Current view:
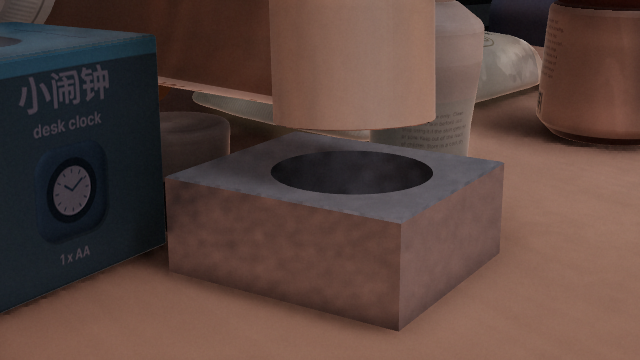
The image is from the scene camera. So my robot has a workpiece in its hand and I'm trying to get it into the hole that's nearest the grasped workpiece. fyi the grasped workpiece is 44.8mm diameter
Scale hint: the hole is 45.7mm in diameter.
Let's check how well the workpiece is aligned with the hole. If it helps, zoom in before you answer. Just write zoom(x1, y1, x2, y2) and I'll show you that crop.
zoom(170, 0, 480, 310)
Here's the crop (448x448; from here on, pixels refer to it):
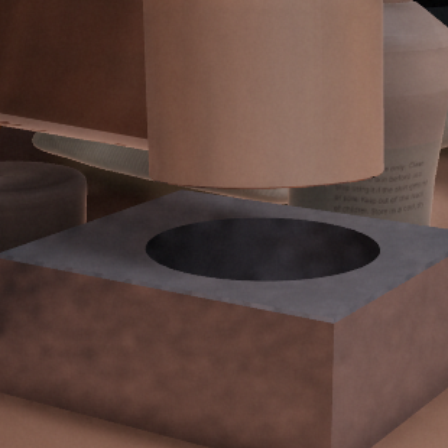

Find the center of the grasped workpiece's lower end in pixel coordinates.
[266, 173]

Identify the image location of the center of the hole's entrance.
[262, 246]

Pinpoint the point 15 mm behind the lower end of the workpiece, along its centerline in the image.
[264, 94]

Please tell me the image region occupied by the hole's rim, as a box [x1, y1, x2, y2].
[146, 217, 380, 281]

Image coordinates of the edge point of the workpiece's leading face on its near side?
[265, 189]

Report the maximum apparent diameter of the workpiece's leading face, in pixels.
234

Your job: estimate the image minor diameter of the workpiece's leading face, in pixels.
29

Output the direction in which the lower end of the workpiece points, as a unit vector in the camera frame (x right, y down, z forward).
[0.03, 0.98, 0.19]

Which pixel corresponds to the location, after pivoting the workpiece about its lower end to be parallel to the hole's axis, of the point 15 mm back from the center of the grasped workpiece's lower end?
[266, 95]

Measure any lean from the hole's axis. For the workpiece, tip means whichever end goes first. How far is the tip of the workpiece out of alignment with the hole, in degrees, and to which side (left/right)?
1.6 degrees, right

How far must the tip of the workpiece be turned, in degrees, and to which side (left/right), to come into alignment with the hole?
1.6 degrees, left

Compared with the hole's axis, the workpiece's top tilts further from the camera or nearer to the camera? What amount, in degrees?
5.4 degrees further

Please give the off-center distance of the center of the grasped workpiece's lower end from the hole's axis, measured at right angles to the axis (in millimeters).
0.9
